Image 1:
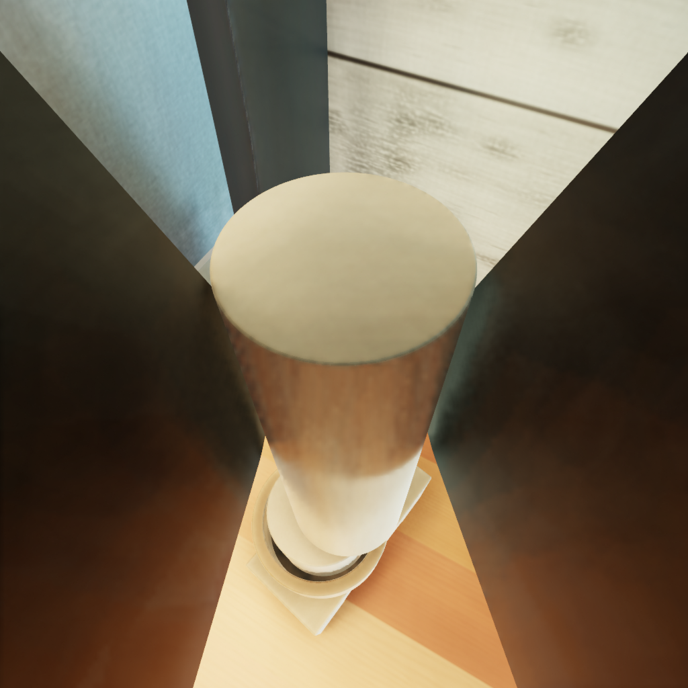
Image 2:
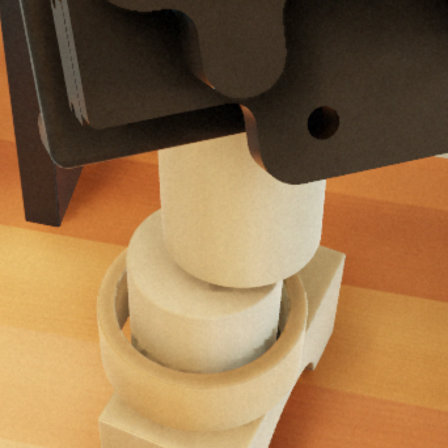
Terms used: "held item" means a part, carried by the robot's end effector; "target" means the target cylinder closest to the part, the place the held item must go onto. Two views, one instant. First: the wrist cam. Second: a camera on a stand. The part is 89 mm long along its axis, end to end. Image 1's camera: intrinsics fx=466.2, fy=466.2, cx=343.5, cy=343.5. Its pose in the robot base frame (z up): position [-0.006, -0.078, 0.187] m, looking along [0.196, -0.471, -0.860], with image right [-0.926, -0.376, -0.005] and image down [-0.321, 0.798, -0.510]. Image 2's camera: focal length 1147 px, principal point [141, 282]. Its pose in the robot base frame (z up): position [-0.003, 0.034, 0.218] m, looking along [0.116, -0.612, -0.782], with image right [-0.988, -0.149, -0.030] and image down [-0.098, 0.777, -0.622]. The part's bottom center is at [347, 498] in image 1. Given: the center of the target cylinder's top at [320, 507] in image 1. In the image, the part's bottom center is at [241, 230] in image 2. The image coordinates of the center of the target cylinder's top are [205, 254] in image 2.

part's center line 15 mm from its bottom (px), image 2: [242, 169]
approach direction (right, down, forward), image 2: [0.03, 0.62, 0.78]
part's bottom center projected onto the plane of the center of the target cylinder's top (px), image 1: [347, 500]
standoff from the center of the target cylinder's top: 2.4 mm
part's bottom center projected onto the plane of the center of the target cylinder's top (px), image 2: [240, 239]
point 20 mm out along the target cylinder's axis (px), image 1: [316, 489]
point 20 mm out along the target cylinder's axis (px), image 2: [206, 178]
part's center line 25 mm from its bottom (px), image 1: [346, 464]

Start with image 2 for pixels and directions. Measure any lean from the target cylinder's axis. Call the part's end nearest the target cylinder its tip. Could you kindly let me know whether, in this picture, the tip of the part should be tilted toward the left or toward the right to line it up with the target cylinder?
The tip should be tilted toward the left.

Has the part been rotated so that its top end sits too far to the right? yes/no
no
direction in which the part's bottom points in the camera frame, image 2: [0.05, 0.67, 0.74]

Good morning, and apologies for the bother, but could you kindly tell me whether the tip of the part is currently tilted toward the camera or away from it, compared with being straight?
Toward

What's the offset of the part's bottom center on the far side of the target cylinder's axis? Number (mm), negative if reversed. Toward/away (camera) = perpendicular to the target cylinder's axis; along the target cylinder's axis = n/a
4.0
